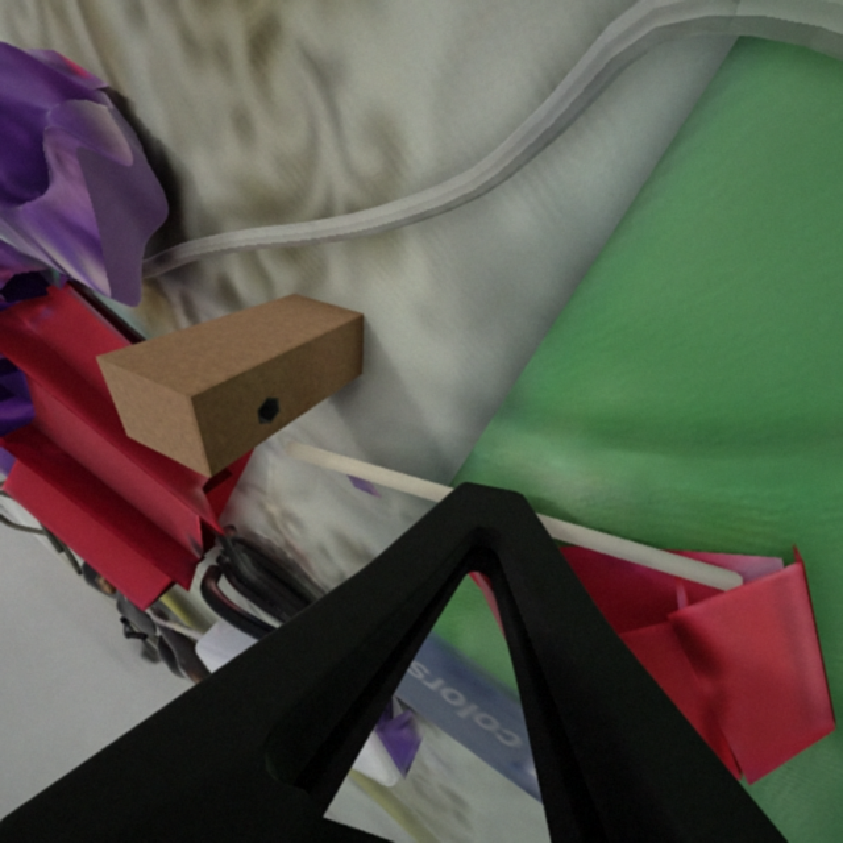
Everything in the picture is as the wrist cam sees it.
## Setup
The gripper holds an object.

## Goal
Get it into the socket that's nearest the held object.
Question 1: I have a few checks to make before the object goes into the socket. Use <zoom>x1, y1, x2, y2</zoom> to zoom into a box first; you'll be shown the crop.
<zoom>210, 360, 390, 540</zoom>
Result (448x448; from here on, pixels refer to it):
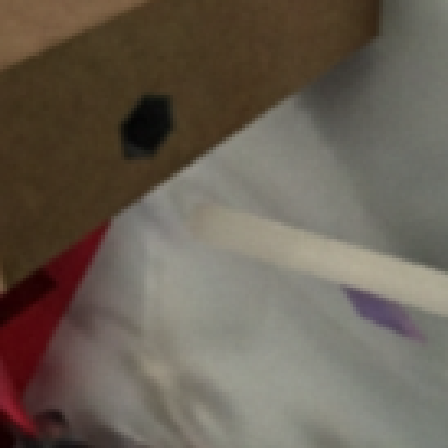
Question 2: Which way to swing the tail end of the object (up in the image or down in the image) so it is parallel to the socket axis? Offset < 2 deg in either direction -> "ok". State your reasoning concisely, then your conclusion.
Leading end at [196, 218]
20 mm back along its center line: [365, 270]
If it were straight, that would be at [355, 289]
The difference has a component of 21.4 px up in the image
At about 10.17 px/mm, that's 21.4 / 10.17 = 2.1 mm
Its tail end leans asin(2.1 / 20) = 6° that way, so its leading end points down in the image
=> Down
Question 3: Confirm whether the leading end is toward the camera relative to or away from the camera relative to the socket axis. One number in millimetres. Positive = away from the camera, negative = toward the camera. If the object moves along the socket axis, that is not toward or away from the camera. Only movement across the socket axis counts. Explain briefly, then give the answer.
Leading end at [196, 218], socket at [148, 126]
Gap along the axis ≈ 0.6 mm
Pushed straight in, it lands at [191, 216]
Its miss has a component of 78.9 px away from the camera
Scale that way ≈ 6.16 px/mm
Offset = 78.9 / 6.16 = 12.8 mm
=> +12.8
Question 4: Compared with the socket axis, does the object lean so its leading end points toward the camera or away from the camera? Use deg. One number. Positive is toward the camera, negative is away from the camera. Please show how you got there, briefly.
If it were straight, the object would be seen about 56° from end-on
It's seen about 58° from end-on
Its tail end leans 58 - 56 = 2° away from the camera, so its leading end points toward the camera
=> +2
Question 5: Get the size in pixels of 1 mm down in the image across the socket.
10.7
